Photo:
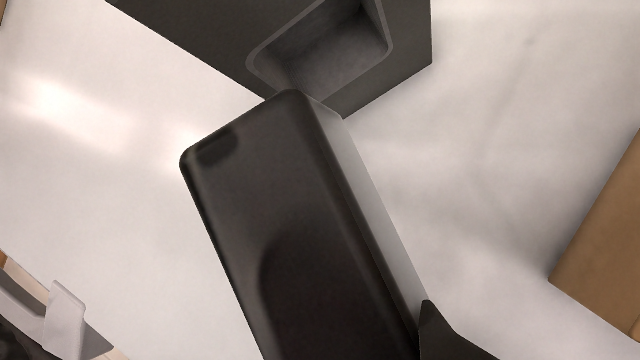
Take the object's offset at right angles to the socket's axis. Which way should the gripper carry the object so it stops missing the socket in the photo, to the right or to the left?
It should carry it to the right.

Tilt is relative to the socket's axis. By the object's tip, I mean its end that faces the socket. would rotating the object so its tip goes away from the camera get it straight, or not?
yes

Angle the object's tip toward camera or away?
away

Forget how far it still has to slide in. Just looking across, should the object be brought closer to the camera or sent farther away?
farther away

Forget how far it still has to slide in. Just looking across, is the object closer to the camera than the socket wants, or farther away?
closer
